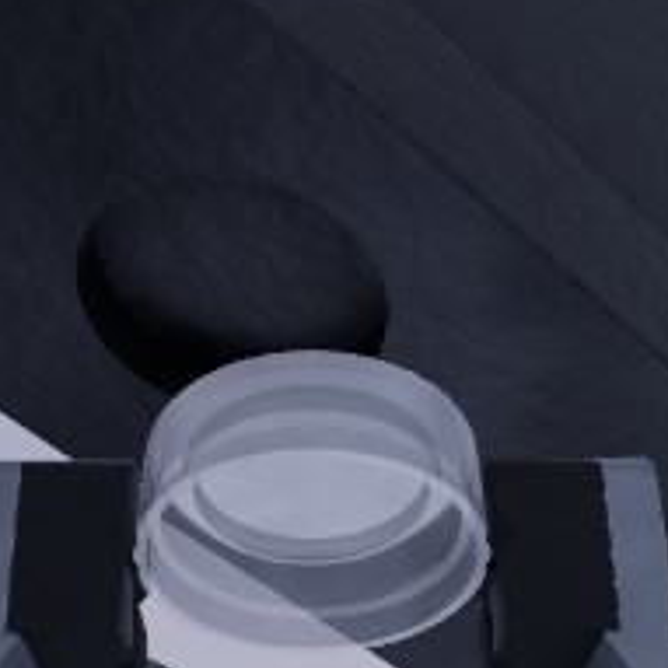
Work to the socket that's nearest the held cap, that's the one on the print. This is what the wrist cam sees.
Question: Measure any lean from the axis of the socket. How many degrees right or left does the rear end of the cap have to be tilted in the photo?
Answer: 10° left.

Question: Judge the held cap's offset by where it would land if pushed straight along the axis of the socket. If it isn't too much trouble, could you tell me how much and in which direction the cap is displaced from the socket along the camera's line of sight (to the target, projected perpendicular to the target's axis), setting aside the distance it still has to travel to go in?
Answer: 2 mm away from the camera

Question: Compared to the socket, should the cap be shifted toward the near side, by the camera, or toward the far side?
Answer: Toward the near side, 2 mm.

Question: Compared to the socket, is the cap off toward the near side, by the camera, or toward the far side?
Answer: Toward the far side, 2 mm.

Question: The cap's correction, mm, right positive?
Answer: -12 mm
